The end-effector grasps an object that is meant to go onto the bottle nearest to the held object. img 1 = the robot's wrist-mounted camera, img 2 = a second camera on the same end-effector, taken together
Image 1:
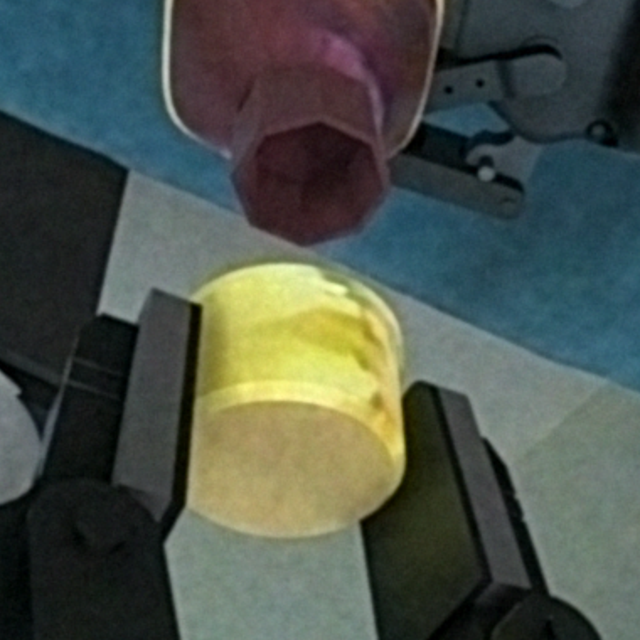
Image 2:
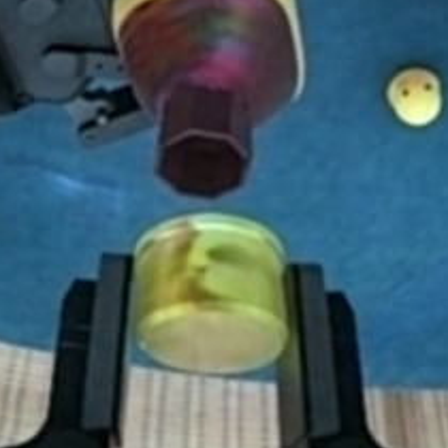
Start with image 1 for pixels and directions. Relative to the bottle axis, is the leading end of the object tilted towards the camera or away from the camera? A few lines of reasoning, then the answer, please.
If it were straight, the object would be seen about 45° from end-on
It's seen about 43° from end-on
Its rear end leans 45 - 43 = 2° towards the camera, so its leading end points away from the camera
Final answer: away
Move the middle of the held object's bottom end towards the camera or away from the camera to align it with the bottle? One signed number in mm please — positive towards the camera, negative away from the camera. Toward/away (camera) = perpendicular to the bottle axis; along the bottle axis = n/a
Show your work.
Image 1: leading end at (286, 352), bottle at (312, 184)
Image 2: leading end at (209, 256), bottle at (202, 167)
Let g be the gap along the axis, d the offset away from image 1's camera, and s the offset to the right in image 1
s ≈ -5.0 mm
In image 1 it looks 23.5 mm out along the axis: 0.56 g + 0.83 d + 0.02 s = 23.5
In image 2 it looks 20.3 mm out along the axis: 0.71 g - 0.64 d + 0.28 s = 20.3
Solving: g = 34.9 mm, d = 4.9 mm
Final answer: 4.9
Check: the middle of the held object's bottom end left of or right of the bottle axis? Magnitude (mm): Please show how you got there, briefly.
Leading end at (286, 352), bottle at (312, 184)
Gap along the axis ≈ 34.9 mm
Pushed straight on, it lands at (283, 208)
Its miss has a component of 29.5 px left
Scale that way ≈ 5.84 px/mm
Offset = 29.5 / 5.84 = 5.1 mm
Final answer: left, 5.1 mm
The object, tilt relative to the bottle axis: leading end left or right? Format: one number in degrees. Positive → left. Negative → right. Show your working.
Leading end at (286, 352)
20 mm back along its center line: (284, 460)
If it were straight, that would be at (288, 464)
The difference has a component of 4.5 px left
At about 7.92 px/mm, that's 4.5 / 7.92 = 0.6 mm
Its rear end leans asin(0.6 / 20) = 2° that way, so its leading end points right
Final answer: -2
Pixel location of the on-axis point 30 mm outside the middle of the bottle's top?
(319, 302)
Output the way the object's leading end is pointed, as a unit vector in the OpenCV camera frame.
[0.00, -0.61, 0.79]
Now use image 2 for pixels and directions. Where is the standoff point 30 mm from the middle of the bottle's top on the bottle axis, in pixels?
(197, 255)
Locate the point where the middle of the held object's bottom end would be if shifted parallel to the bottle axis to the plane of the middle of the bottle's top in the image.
(213, 150)
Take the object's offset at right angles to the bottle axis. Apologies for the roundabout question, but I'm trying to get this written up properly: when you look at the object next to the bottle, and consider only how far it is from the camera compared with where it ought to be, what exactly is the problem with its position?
It's too close to the camera
